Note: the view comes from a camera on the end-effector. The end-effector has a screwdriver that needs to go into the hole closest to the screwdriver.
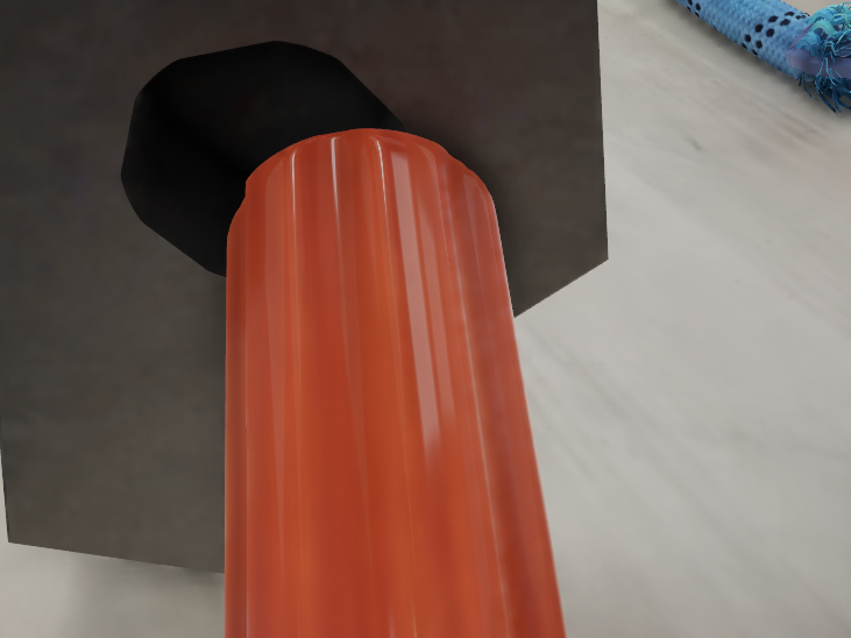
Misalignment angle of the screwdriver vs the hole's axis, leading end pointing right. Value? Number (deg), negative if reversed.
-3
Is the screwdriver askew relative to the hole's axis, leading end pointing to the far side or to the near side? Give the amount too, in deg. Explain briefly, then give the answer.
Leading end at (359,198)
30 mm back along its center line: (378,442)
If it were straight, that would be at (367,394)
The difference has a component of 57.0 px to the far side
At about 7.16 px/mm, that's 57.0 / 7.16 = 8.0 mm
Its back end leans asin(8.0 / 30) = 15° that way, so its leading end points to the near side
Answer: 15° to the near side
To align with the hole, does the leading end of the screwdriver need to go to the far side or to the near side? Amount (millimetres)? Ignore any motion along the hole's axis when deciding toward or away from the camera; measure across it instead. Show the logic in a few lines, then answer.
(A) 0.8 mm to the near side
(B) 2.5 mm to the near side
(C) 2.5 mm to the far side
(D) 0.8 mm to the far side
Leading end at (359,198), hole at (267,174)
Gap along the axis ≈ 5.4 mm
Pushed straight in, it lands at (358,171)
Its miss has a component of 6.0 px to the near side
Scale that way ≈ 7.23 px/mm
Offset = 6.0 / 7.23 = 0.8 mm
Answer: D
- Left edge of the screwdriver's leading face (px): (242,199)
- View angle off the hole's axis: 34°
